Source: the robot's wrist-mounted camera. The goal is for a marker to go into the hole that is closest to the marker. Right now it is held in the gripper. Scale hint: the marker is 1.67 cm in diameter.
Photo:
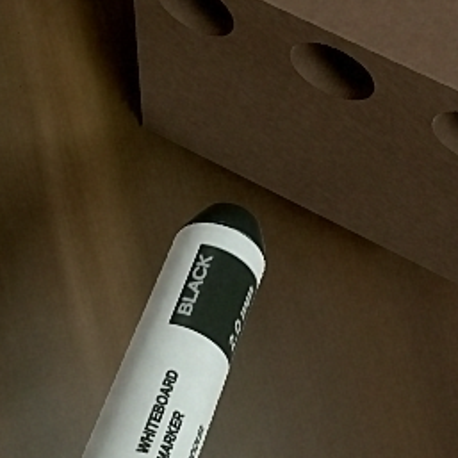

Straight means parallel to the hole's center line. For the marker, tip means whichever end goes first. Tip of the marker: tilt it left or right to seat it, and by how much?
Right by 7°

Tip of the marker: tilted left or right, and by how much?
Left by 7°

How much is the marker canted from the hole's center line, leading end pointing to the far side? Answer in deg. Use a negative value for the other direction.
+19

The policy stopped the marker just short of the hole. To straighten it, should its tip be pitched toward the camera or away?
Its tip should be pitched toward the camera.

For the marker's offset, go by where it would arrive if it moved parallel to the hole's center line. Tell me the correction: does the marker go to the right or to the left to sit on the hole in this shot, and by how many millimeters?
To the right, 2 millimeters

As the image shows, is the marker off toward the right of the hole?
No
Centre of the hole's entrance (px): (331, 71)
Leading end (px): (232, 220)
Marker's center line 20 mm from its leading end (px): (198, 307)
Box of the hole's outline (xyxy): [290, 42, 374, 100]
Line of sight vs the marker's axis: 53 degrees
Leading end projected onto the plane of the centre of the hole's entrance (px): (320, 65)
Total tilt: 20 degrees
